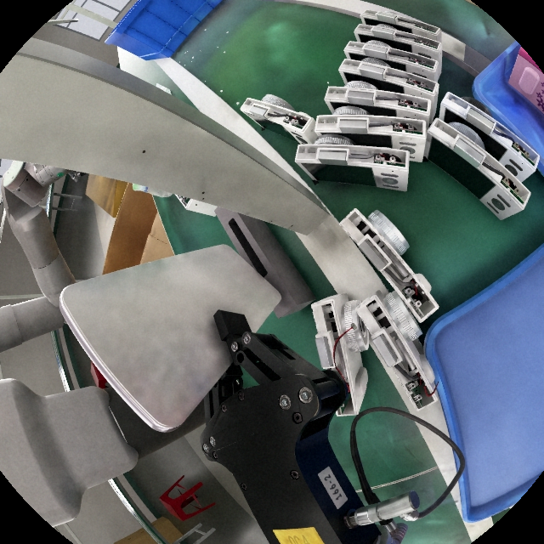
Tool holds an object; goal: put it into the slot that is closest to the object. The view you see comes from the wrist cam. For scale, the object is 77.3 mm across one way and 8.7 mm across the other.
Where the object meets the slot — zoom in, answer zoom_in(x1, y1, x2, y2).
zoom_in(0, 170, 330, 500)
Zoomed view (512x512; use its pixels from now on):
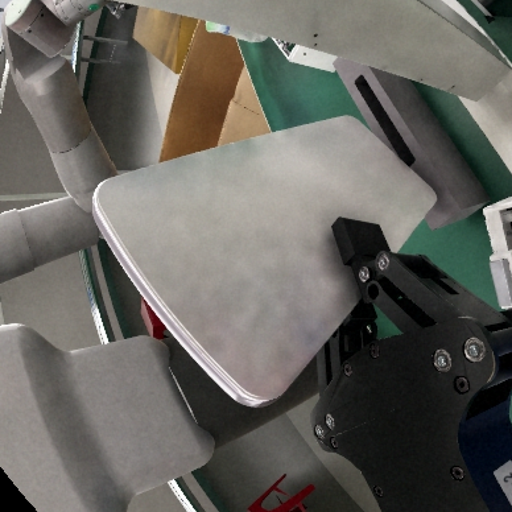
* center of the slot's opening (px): (382, 118)
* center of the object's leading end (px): (391, 158)
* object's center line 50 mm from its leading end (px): (355, 179)
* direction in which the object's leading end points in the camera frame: [0.28, -0.21, 0.94]
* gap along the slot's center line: 12.1 mm
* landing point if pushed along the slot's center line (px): (402, 158)
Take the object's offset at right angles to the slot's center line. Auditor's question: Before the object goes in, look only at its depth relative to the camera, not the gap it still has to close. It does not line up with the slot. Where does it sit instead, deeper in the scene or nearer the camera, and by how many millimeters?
Nearer the camera, 18.5 mm
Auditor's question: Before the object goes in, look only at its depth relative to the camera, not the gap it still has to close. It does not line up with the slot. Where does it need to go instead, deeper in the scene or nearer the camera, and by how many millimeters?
Deeper in the scene, 18.5 mm
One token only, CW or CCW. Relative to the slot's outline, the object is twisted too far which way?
CCW
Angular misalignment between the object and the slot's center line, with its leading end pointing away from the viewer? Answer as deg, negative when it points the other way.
14
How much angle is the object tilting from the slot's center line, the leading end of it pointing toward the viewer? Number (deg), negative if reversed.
-14
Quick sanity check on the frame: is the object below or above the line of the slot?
Below
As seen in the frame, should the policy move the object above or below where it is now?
Above
